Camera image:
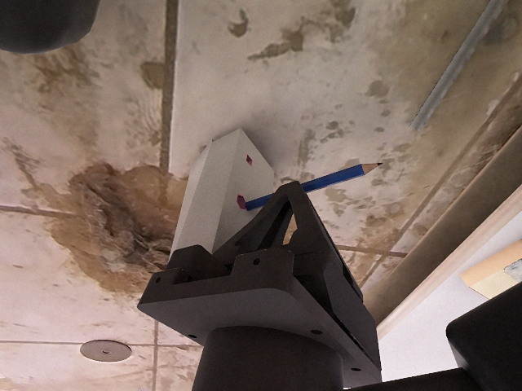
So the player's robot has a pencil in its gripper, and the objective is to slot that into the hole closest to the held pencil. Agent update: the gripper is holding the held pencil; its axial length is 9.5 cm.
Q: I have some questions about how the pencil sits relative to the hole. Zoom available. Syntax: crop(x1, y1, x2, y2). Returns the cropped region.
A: crop(200, 150, 300, 250)
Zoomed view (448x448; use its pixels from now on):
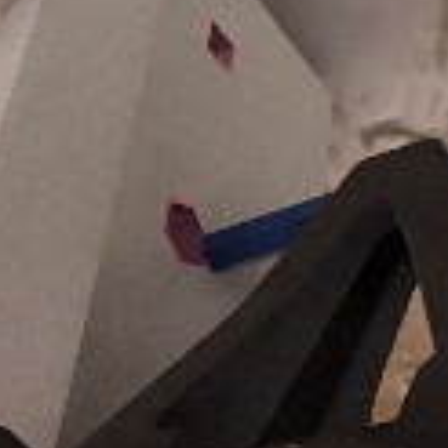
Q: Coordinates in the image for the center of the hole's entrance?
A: (187, 234)
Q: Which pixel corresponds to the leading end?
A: (213, 254)
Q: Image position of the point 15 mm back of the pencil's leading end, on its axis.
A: (290, 229)
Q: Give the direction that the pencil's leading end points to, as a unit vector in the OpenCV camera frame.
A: [-0.84, 0.28, 0.46]
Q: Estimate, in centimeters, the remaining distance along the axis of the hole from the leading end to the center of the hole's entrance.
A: 0.18 cm
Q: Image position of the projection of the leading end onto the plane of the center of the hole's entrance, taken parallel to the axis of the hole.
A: (204, 257)
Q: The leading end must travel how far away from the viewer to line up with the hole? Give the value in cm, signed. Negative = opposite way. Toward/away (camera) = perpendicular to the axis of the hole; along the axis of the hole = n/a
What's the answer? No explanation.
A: -0.30
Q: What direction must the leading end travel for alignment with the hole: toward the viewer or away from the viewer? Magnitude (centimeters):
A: toward, 0.30 cm
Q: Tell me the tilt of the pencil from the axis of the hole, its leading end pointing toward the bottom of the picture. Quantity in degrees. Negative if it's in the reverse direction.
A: 0
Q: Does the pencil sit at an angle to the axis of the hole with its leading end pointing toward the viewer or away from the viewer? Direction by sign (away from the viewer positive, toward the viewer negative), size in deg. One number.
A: +1
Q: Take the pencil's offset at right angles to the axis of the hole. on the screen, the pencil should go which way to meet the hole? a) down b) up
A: b
